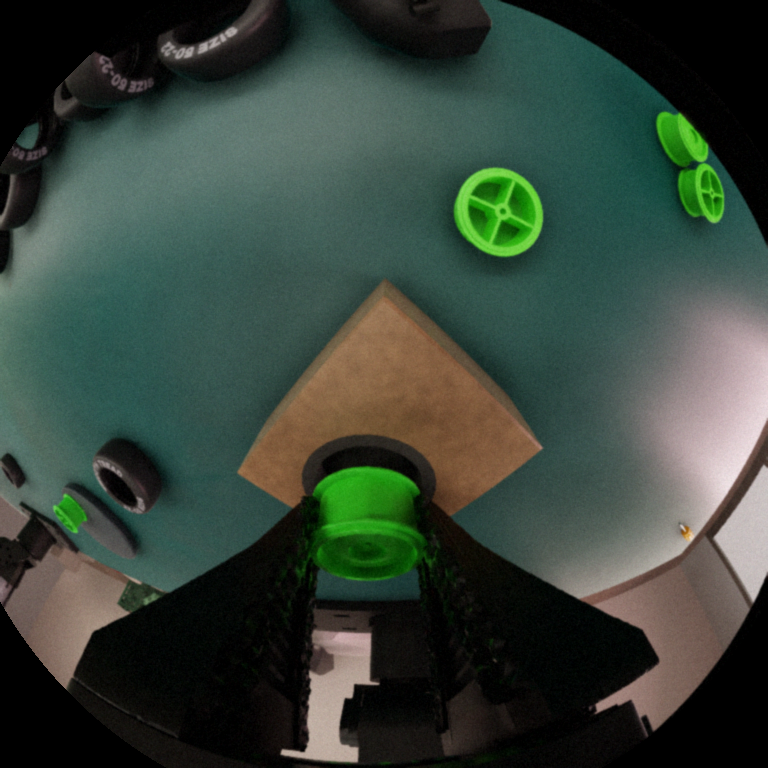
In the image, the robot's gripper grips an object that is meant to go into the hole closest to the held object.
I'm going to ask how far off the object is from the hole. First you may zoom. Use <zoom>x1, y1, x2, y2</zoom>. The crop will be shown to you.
<zoom>300, 410, 480, 590</zoom>
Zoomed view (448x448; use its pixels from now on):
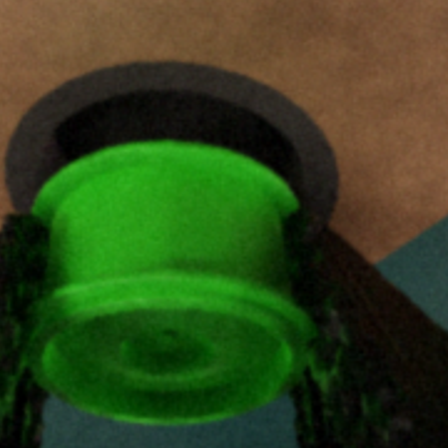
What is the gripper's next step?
Swing the object's rear end 4 deg to the left and 3 deg toward the viewer, pivoting on its leading end. Move the object 1 mm toward the viewer. Then slide it straight in.
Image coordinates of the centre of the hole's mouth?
(170, 195)
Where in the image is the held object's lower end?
(166, 224)
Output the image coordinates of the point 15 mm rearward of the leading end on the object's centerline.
(167, 322)
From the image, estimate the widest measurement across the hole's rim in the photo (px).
272
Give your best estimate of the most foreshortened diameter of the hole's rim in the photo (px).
186
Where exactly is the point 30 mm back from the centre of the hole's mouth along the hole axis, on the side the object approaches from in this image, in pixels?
(156, 392)
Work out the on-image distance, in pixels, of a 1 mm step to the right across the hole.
7.6
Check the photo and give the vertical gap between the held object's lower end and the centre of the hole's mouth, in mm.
4
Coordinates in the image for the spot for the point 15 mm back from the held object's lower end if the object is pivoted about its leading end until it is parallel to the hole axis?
(159, 318)
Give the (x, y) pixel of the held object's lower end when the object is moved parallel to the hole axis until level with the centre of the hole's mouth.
(168, 199)
